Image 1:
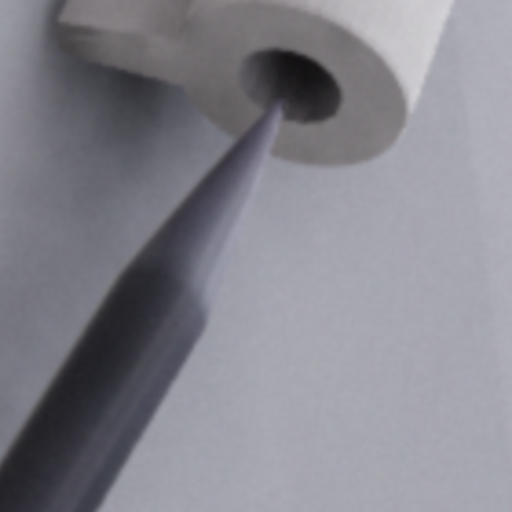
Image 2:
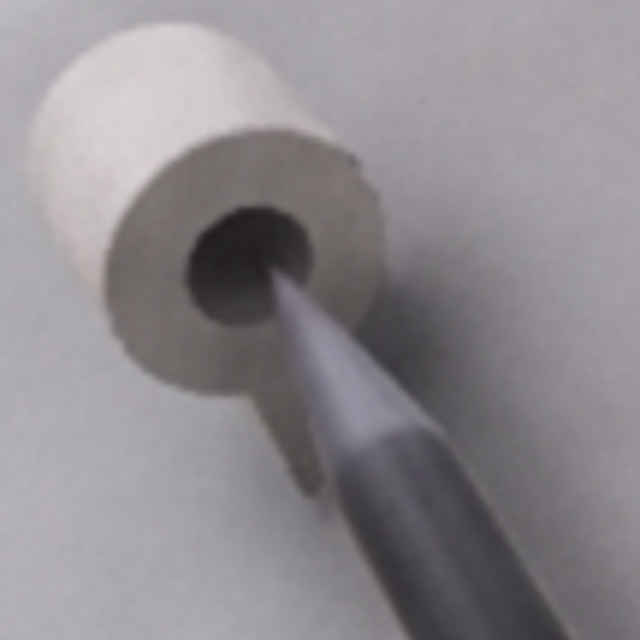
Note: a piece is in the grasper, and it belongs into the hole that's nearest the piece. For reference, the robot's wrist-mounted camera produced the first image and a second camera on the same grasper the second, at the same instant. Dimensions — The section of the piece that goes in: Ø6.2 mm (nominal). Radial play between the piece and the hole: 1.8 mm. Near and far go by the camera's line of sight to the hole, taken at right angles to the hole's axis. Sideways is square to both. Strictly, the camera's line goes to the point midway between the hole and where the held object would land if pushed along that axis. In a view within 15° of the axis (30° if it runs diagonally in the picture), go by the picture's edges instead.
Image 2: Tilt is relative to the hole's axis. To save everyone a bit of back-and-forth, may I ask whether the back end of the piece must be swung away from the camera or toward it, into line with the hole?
Toward

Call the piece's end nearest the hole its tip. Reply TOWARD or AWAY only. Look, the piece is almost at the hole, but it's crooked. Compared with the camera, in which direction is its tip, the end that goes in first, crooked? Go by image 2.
TOWARD

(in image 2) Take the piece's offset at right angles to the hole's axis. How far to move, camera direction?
1 mm toward the camera.

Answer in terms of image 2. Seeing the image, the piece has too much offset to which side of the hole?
The right

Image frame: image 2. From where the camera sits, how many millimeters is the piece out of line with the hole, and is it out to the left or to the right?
1 mm, to the right

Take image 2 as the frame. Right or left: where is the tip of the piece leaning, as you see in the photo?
right

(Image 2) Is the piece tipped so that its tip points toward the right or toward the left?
Its tip points toward the right.
